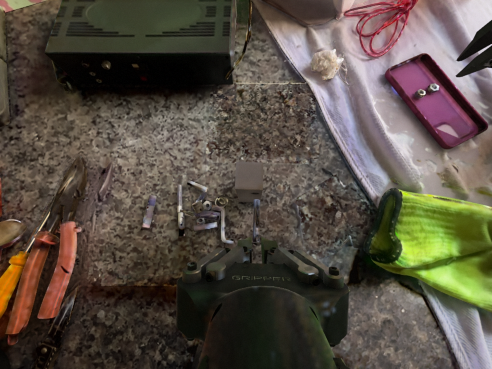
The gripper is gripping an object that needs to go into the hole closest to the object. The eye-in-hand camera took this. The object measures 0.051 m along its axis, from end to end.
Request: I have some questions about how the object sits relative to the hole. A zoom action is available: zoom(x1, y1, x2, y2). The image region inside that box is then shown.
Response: zoom(190, 150, 290, 250)
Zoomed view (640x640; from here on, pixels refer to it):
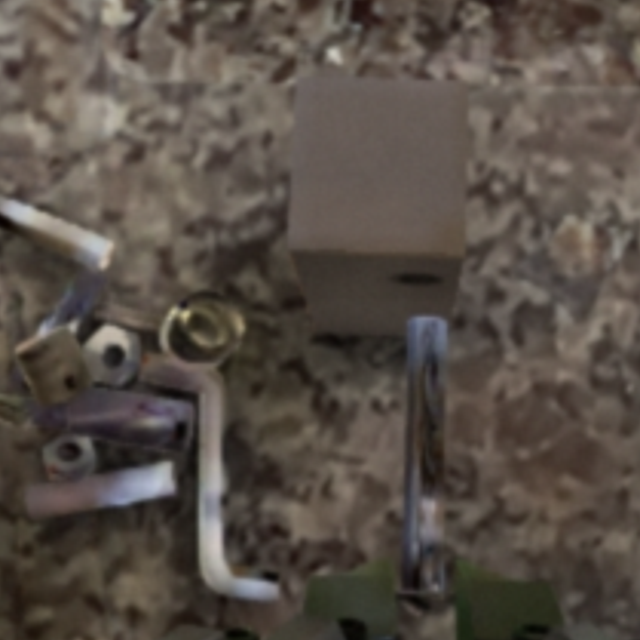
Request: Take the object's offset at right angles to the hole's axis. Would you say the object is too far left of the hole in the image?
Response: No
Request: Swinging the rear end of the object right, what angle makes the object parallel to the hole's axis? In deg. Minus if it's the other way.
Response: 0
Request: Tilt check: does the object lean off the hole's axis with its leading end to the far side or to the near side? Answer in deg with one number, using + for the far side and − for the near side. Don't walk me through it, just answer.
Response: 0
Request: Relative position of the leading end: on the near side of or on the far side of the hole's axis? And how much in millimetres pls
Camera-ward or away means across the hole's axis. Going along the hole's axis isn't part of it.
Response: Hard to tell from this view: somewhere between 5 mm to the near side and 6 mm to the far side. A closer look or another angle would help.
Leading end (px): (427, 320)
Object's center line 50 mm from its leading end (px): (421, 611)
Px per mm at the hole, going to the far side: 1.2
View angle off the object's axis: 79 deg
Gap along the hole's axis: 8 mm
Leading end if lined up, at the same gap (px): (415, 322)
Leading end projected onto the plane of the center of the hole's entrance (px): (428, 276)
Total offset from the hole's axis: 3 mm
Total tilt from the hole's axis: 0 deg
